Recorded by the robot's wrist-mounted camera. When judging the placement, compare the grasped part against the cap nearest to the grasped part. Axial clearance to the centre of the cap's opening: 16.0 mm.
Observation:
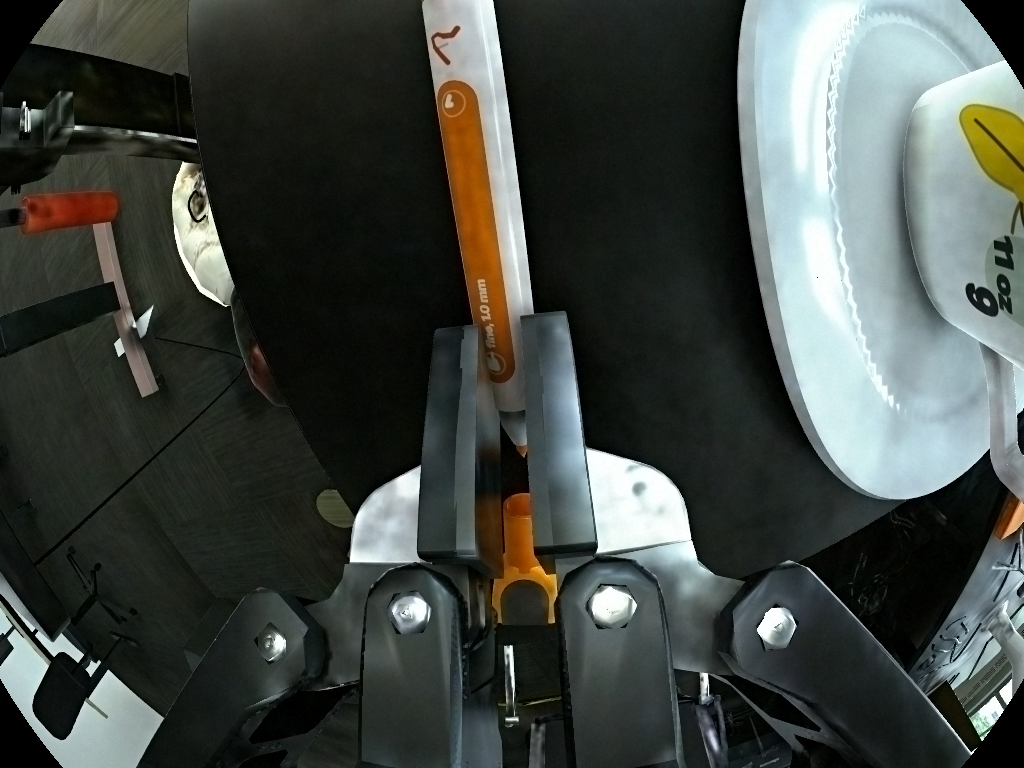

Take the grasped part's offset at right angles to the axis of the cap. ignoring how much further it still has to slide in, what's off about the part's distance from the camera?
it's too close
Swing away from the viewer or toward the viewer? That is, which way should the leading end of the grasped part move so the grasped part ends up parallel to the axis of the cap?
Toward
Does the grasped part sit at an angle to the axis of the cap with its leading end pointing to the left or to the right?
Right
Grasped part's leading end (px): [523, 458]
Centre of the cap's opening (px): [524, 505]
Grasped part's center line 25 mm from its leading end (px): [508, 354]
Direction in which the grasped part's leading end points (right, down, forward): [0.13, 0.84, 0.52]
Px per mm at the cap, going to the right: 4.1
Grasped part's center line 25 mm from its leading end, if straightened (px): [521, 343]
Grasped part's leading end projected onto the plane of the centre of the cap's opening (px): [524, 516]
